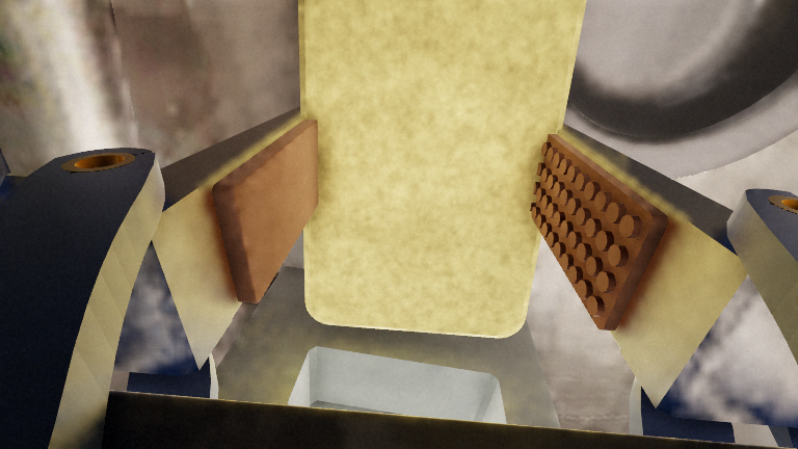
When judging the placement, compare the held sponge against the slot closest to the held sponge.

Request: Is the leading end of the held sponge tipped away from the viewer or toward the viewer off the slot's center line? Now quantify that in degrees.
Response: 12.0° toward
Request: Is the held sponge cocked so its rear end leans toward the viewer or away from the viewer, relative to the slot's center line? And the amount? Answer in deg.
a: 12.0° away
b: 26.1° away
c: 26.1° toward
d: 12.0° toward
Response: a
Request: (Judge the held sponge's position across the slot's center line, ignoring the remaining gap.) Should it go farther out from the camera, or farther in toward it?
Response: Farther in toward the camera, 12 mm.
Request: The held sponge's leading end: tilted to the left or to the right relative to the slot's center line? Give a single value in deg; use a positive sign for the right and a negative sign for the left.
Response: +5.2
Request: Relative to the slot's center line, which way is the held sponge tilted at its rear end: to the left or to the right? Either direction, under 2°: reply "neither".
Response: left
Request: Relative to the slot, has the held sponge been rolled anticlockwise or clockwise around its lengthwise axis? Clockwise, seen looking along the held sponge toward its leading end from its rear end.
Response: anticlockwise
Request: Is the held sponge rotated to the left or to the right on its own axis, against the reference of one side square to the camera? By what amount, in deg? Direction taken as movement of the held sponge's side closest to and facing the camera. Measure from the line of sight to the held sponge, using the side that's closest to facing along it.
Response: 2.2° right
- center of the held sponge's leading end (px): [412, 315]
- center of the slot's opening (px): [400, 390]
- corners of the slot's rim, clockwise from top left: [310, 345], [497, 374], [511, 447], [284, 410]
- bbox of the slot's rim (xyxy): [284, 345, 511, 447]
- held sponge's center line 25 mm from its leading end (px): [419, 239]
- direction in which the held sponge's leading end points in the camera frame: [-0.06, 0.96, 0.29]
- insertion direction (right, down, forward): [-0.12, 0.86, 0.49]
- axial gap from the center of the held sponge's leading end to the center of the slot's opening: 21 mm
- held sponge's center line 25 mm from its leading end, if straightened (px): [425, 248]
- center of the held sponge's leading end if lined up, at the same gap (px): [409, 345]
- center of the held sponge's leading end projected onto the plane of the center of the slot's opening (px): [404, 359]
